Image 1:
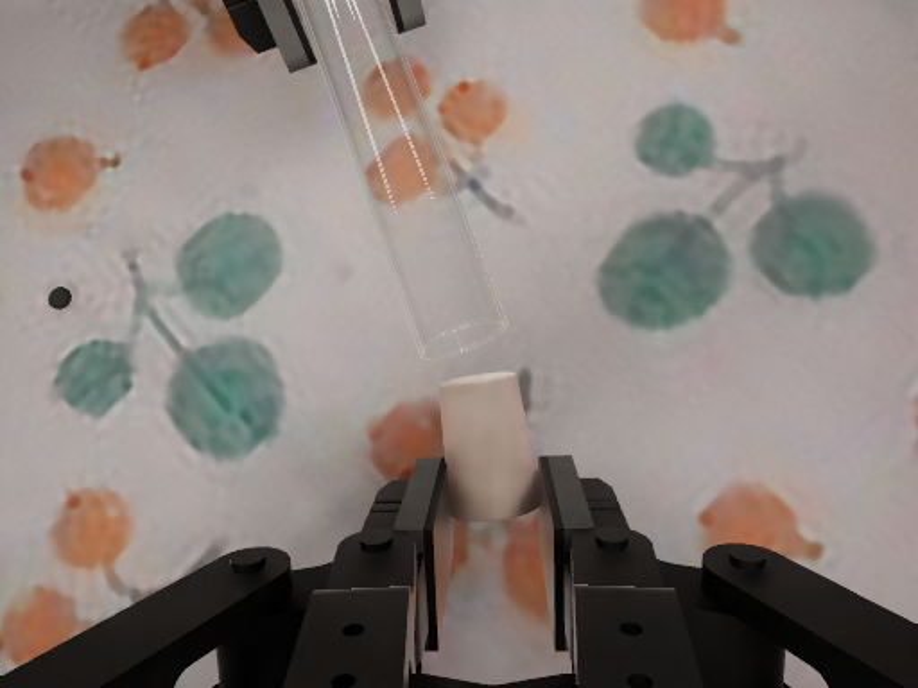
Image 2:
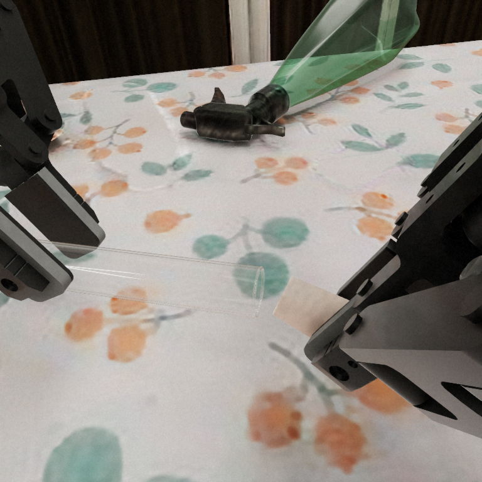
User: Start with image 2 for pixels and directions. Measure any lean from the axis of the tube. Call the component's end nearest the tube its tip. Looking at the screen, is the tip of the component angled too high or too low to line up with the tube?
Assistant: Too high

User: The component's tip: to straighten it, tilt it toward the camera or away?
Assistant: Away, by 5.3°.
